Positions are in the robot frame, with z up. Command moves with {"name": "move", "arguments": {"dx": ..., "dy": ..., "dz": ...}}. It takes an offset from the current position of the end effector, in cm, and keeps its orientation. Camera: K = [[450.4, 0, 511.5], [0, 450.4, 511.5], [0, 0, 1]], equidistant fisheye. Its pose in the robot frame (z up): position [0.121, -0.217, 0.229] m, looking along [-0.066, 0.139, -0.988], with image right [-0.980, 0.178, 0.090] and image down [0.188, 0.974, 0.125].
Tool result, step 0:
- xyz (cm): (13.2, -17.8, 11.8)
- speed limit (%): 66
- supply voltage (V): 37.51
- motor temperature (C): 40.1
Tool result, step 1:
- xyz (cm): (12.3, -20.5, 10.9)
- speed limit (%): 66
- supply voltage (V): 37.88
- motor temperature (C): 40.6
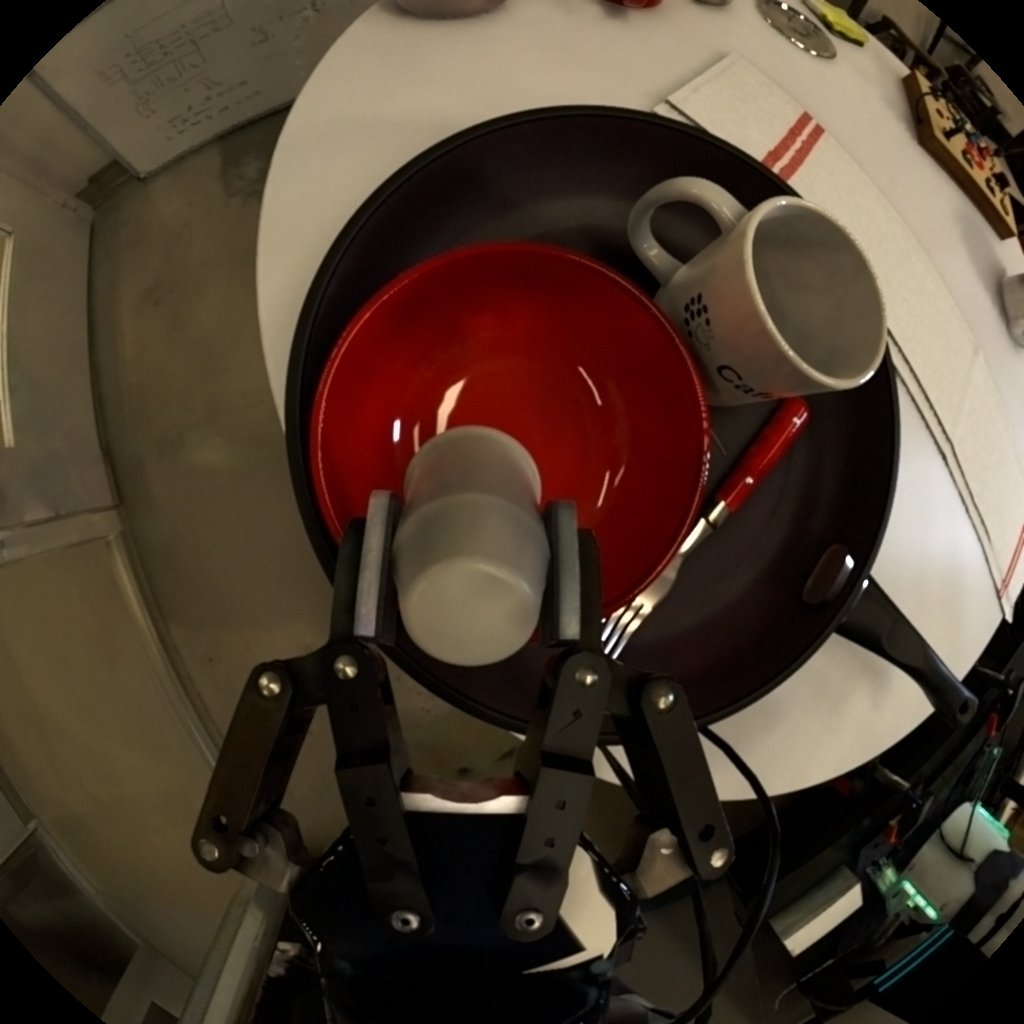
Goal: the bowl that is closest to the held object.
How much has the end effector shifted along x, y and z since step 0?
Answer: (-0.9, -2.7, -0.9)

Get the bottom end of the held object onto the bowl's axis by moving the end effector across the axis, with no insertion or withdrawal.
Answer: {"name": "move", "arguments": {"dx": -2.1, "dy": -1.4, "dz": 0.0}}

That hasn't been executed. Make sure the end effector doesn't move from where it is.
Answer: {"name": "move", "arguments": {"dx": 0.0, "dy": 0.0, "dz": 0.0}}
